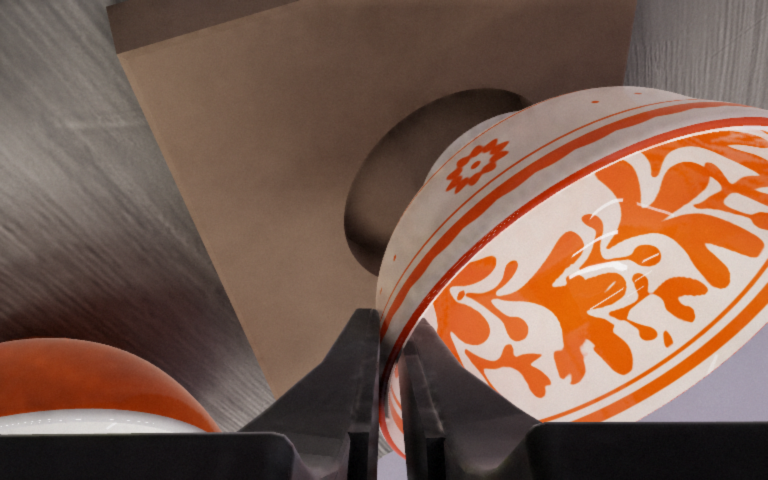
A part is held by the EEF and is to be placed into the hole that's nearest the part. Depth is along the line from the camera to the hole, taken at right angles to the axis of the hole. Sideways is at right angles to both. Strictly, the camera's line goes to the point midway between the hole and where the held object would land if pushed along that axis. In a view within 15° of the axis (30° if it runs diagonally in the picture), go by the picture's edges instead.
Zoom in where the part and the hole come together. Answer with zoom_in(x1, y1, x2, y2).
zoom_in(270, 0, 720, 450)
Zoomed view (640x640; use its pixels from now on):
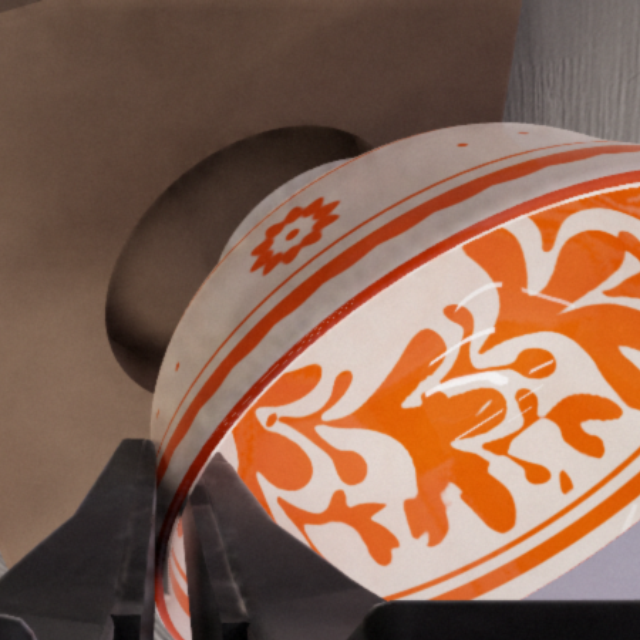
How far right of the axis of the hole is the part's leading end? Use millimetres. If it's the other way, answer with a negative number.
12.2
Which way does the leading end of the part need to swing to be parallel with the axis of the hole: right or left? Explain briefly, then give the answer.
Leading end at (323, 261)
50 mm back along its center line: (457, 436)
If it were straight, that would be at (474, 424)
The difference has a component of 20.7 px left
At about 6.01 px/mm, that's 20.7 / 6.01 = 3.4 mm
Its rear end leans asin(3.4 / 50) = 4° that way, so its leading end points right
=> left
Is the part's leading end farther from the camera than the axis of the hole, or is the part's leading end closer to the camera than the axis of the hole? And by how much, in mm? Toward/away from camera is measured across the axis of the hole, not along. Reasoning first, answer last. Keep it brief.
Leading end at (323, 261), hole at (261, 279)
Gap along the axis ≈ 7.9 mm
Pushed straight in, it lands at (304, 241)
Its miss has a component of 0.3 px closer to the camera
Scale that way ≈ 3.18 px/mm
Offset = 0.3 / 3.18 = 0.1 mm
=> 0.1 mm closer
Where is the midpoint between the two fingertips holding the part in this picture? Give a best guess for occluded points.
(165, 435)
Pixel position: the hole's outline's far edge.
(329, 352)
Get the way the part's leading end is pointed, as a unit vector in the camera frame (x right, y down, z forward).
[-0.33, -0.65, 0.68]
